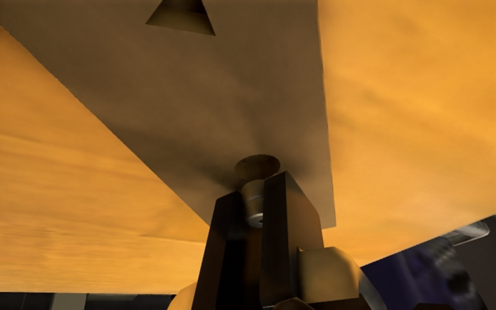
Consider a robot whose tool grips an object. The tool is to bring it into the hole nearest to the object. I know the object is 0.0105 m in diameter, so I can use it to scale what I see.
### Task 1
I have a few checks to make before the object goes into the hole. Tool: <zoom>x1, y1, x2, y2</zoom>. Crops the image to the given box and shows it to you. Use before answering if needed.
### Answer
<zoom>210, 110, 320, 220</zoom>
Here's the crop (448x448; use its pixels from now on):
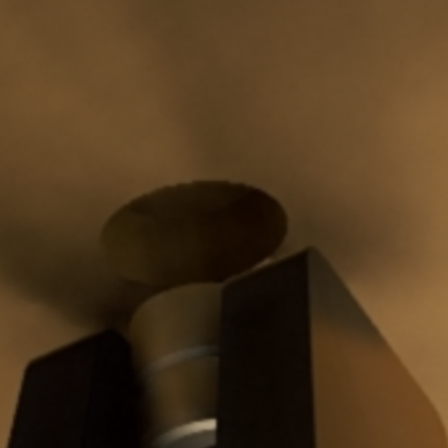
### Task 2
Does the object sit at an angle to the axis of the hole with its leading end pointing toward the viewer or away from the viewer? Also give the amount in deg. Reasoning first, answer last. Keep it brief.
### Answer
If it were straight, the object would be seen about 61° from end-on
It's seen about 60° from end-on
Its rear end leans 61 - 60 = 1° toward the viewer, so its leading end points away from the viewer
Final answer: Away, 1 degree
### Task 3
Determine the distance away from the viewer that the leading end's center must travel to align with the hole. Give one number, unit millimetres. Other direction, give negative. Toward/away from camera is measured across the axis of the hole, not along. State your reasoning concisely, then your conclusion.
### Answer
Leading end at (199, 317), hole at (193, 236)
Gap along the axis ≈ 3.9 mm
Pushed straight in, it lands at (193, 272)
Its miss has a component of 35.4 px away from the viewer
Scale that way ≈ 7.07 px/mm
Offset = 35.4 / 7.07 = 5.0 mm
Final answer: -5.0
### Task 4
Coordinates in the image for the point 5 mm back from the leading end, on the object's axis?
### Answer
(207, 377)
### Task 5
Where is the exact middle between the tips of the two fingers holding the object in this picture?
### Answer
(240, 387)
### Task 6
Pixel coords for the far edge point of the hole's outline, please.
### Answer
(200, 284)
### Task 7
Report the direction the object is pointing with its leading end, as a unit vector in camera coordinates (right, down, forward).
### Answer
[-0.09, -0.80, 0.59]
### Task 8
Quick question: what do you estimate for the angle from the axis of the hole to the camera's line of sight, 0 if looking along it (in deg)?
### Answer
57 degrees
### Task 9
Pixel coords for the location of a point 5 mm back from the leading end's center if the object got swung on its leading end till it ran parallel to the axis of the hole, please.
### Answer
(208, 377)
